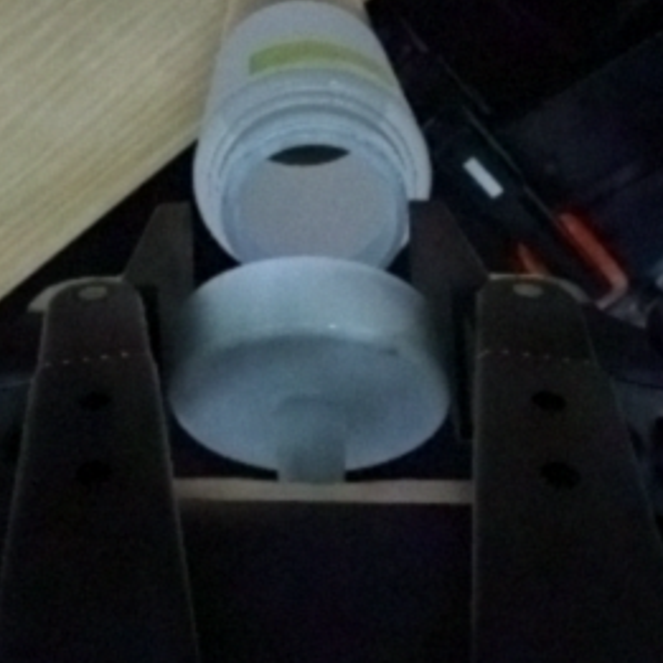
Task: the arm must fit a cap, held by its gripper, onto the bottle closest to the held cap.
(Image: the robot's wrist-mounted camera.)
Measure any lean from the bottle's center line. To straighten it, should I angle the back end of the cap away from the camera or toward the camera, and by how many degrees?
Toward the camera, 20 degrees
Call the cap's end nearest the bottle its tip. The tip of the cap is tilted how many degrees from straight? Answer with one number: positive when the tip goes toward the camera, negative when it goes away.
+20°
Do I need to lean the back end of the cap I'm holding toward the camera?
Yes.
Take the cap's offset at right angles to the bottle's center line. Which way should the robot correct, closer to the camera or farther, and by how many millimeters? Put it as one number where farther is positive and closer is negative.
-4.3 mm
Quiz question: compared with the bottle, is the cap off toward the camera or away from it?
Away from it
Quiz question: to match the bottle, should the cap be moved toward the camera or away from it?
Toward it
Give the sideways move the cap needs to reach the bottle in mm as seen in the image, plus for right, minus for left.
+3.2 mm
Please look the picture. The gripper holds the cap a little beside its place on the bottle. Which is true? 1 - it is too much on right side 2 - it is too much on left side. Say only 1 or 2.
2
